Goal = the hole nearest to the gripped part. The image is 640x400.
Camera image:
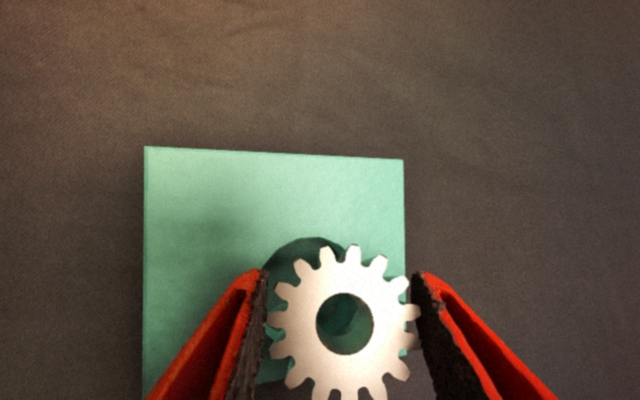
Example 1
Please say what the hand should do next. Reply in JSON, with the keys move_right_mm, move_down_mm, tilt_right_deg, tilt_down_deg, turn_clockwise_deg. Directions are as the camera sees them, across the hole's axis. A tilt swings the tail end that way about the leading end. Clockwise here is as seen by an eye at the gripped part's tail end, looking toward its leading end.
{"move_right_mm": -5.0, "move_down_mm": -3.8, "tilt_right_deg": 17, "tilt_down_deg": 13, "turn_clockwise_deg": 0}
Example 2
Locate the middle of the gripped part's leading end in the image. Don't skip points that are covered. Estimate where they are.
x=336, y=312
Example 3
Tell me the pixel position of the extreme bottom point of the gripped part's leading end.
x=338, y=381
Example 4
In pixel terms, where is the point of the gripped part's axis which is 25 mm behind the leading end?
x=344, y=322
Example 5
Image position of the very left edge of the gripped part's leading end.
x=275, y=317
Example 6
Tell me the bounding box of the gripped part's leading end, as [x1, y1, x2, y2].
[275, 251, 396, 381]
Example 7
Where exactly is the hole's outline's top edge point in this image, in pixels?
x=310, y=236
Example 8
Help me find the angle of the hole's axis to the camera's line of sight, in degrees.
23°
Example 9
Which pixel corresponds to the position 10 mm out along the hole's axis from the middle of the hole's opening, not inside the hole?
x=319, y=299
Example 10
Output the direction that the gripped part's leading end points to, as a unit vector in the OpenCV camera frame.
[-0.03, 0.25, 0.97]
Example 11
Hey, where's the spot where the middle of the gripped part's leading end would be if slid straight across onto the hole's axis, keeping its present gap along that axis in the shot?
x=323, y=303
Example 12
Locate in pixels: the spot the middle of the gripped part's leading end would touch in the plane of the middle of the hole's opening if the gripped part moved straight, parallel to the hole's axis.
x=322, y=301
